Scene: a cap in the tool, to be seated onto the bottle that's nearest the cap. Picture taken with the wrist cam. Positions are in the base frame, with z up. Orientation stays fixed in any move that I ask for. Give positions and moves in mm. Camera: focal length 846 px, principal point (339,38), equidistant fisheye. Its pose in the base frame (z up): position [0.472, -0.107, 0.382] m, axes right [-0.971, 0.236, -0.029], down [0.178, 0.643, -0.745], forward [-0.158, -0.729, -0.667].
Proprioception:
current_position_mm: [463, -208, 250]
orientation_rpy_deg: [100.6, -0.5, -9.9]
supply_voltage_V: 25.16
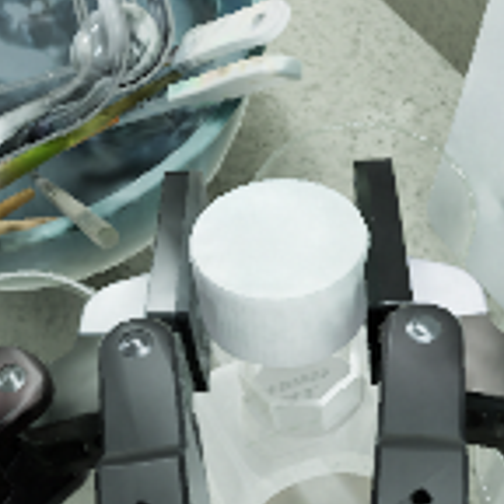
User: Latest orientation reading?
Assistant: [100.6, -0.5, -9.9]

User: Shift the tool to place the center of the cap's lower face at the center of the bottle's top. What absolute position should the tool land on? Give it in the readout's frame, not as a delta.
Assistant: [462, -206, 233]
